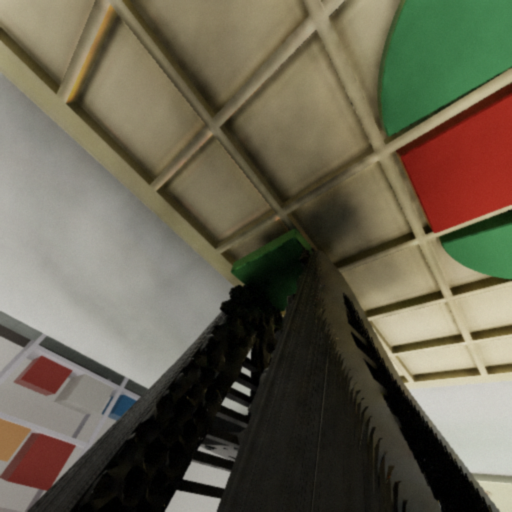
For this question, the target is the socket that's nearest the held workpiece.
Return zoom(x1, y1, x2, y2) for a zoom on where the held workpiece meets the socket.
zoom(160, 120, 400, 360)
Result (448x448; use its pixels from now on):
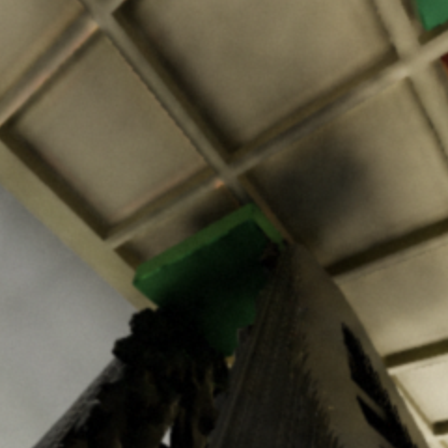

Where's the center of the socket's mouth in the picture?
x=207, y=268

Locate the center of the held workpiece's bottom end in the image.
x=234, y=282

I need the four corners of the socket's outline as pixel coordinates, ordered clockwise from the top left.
x=110, y=248, x=223, y=183, x=307, y=288, x=195, y=330

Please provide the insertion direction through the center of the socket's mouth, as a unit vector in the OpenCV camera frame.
[0.18, -0.64, 0.74]

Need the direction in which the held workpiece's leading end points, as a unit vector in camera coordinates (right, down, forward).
[0.16, -0.66, 0.73]

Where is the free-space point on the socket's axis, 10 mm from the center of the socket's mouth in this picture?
x=200, y=305

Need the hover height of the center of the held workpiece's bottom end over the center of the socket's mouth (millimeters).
4.9 mm

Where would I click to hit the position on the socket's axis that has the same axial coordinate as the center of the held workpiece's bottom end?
x=204, y=285

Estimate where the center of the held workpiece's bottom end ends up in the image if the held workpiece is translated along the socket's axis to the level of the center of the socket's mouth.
x=236, y=264

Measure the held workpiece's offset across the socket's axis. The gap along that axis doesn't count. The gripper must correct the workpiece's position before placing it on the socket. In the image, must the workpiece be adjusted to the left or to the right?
To the left

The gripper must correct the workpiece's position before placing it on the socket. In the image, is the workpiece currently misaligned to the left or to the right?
To the right

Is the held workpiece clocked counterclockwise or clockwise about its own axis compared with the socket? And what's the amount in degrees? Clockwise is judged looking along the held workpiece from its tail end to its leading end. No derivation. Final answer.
counterclockwise, 1°

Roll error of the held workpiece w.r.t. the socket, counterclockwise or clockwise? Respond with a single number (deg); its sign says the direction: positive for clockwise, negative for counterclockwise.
-1

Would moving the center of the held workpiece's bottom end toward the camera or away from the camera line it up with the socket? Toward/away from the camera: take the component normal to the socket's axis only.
away
